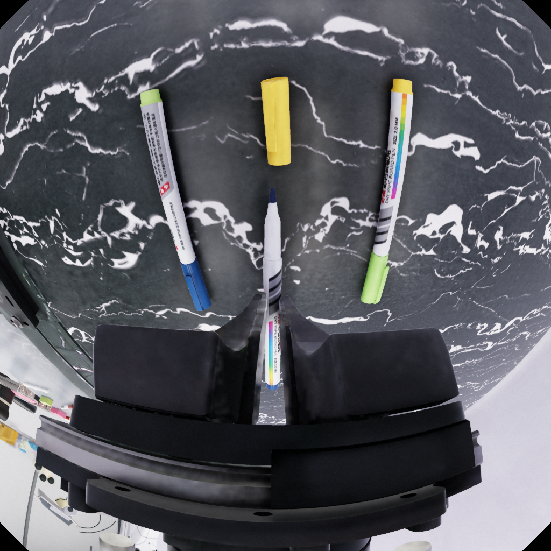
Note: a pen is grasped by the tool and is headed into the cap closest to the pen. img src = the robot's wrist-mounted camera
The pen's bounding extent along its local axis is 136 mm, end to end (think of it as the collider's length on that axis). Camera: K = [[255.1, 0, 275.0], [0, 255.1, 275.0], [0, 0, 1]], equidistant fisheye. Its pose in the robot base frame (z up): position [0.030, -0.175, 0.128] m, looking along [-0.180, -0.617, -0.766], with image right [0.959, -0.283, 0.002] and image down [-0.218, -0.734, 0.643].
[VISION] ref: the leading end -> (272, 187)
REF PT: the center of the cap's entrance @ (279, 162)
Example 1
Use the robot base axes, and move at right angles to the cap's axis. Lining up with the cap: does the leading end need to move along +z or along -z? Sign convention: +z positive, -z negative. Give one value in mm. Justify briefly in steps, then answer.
Move right ≈ 4.0 mm, along [0.97, -0.23, -0.01]
Move farther from the camera ≈ 2.7 mm, along [-0.01, 0.01, -1.00]
z: 4.0 × -0.01 + 2.7 × -1.0 = -2.7 mm
Answer: -2.7

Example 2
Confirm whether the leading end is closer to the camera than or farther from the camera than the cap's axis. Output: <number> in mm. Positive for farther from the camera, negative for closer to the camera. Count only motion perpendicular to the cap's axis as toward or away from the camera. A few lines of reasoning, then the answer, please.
Leading end at (272, 187), cap at (279, 162)
Gap along the axis ≈ 11.8 mm
Pushed straight in, it lands at (271, 164)
Its miss has a component of 1.4 px closer to the camera
Scale that way ≈ 0.54 px/mm
Offset = 1.4 / 0.54 = 2.6 mm
Answer: -2.6

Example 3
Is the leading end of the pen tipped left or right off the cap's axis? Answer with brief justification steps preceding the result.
Leading end at (272, 187)
50 mm back along its center line: (272, 280)
If it were straight, that would be at (278, 267)
The difference has a component of 5.7 px left
At about 1.75 px/mm, that's 5.7 / 1.75 = 3.3 mm
Its back end leans asin(3.3 / 50) = 4° that way, so its leading end points right
Answer: Right

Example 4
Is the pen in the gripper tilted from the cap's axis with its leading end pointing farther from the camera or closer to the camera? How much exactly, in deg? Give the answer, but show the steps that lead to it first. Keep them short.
Leading end at (272, 187)
50 mm back along its center line: (272, 280)
If it were straight, that would be at (278, 267)
The difference has a component of 15.5 px closer to the camera
At about 1.12 px/mm, that's 15.5 / 1.12 = 13.8 mm
Its back end leans asin(13.8 / 50) = 16° that way, so its leading end points farther from the camera
Answer: 16° farther

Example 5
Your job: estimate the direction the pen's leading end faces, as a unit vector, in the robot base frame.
[0.28, 0.92, -0.27]

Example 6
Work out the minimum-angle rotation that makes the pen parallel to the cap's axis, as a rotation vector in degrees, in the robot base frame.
[16, -4, 4]

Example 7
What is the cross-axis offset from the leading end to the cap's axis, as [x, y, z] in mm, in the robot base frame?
[3.9, -0.9, -2.7]

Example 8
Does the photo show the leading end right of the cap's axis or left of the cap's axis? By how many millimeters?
4.0 mm left

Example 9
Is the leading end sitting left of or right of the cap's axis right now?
Left

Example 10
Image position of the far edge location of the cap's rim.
(279, 160)

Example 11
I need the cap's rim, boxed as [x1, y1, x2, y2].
[269, 160, 289, 165]

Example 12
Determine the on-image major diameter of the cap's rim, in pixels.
19

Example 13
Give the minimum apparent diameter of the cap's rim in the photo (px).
5

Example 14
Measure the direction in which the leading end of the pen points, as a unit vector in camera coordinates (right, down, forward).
[0.01, -0.91, -0.41]

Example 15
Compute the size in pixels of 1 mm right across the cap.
2.1

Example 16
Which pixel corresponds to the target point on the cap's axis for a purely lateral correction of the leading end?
(280, 185)
